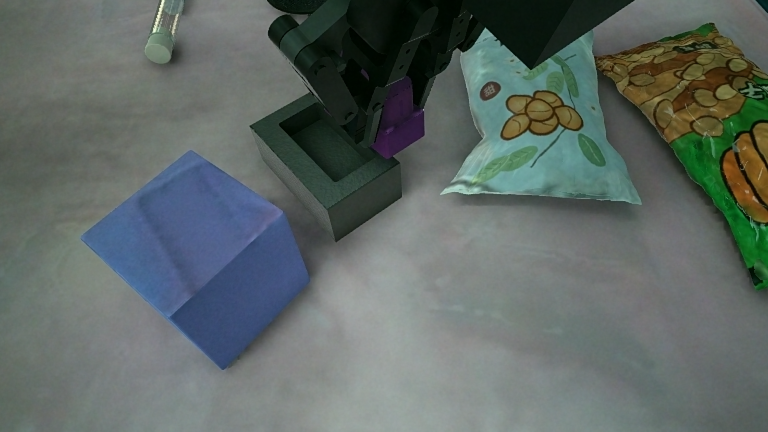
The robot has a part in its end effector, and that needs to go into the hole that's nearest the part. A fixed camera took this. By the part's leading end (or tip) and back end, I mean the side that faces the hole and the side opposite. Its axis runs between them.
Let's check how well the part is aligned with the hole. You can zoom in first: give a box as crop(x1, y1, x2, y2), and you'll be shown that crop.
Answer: crop(230, 0, 600, 370)
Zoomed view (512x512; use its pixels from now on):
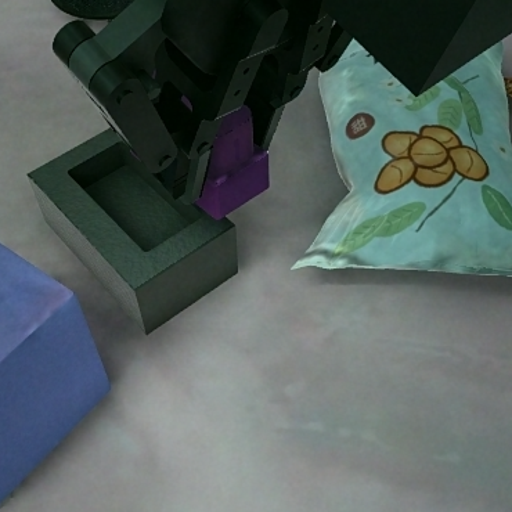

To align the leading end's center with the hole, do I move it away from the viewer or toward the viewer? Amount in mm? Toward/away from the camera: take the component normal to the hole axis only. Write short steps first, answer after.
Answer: Leading end at (198, 169), hole at (132, 193)
Gap along the axis ≈ 6.3 mm
Pushed straight in, it lands at (199, 179)
Its miss has a component of 3.1 px away from the viewer
Scale that way ≈ 1.62 px/mm
Offset = 3.1 / 1.62 = 1.9 mm
=> 1.9 mm toward

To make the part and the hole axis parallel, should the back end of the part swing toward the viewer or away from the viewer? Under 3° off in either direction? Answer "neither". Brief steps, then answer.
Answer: Leading end at (198, 169)
30 mm back along its center line: (190, 112)
If it were straight, that would be at (192, 116)
The difference has a component of 4.5 px away from the viewer
At about 1.64 px/mm, that's 4.5 / 1.64 = 2.7 mm
Its back end leans asin(2.7 / 30) = 5° that way, so its leading end points toward the viewer
=> toward

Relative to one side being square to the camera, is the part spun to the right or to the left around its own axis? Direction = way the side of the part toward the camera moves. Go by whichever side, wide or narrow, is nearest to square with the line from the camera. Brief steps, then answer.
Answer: Across its leading end, its midline runs from (171, 185) to (223, 153)
Square to the camera, that would run from (164, 173) to (231, 165)
So it's rolled about 34° to the right
=> right

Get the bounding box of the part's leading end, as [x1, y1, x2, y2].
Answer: [129, 124, 271, 221]

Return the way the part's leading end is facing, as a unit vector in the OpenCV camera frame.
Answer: [0.08, 0.64, 0.77]
